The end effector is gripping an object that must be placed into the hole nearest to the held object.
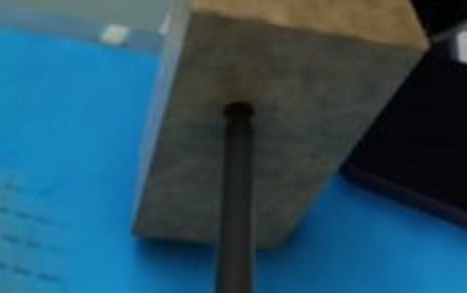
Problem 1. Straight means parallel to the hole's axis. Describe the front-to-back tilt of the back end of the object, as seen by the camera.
Leaning toward the camera
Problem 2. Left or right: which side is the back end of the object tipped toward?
Left
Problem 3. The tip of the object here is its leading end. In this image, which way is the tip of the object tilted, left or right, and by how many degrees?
Right, 4 degrees
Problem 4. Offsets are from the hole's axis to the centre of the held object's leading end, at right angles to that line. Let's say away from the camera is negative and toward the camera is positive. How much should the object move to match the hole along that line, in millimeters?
+2.3 mm
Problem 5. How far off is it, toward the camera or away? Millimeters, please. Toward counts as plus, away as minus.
-2.3 mm
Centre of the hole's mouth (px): [238, 112]
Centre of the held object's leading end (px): [240, 120]
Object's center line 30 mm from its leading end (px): [235, 243]
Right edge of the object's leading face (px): [251, 120]
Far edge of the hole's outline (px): [239, 121]
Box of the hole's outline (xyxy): [222, 101, 255, 121]
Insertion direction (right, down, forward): [-0.01, -0.69, 0.72]
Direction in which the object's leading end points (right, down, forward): [0.08, -0.55, 0.83]
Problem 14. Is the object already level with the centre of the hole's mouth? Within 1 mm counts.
Yes
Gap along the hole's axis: 0.5 mm
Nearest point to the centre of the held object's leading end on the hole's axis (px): [238, 114]
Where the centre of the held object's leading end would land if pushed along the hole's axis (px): [239, 118]
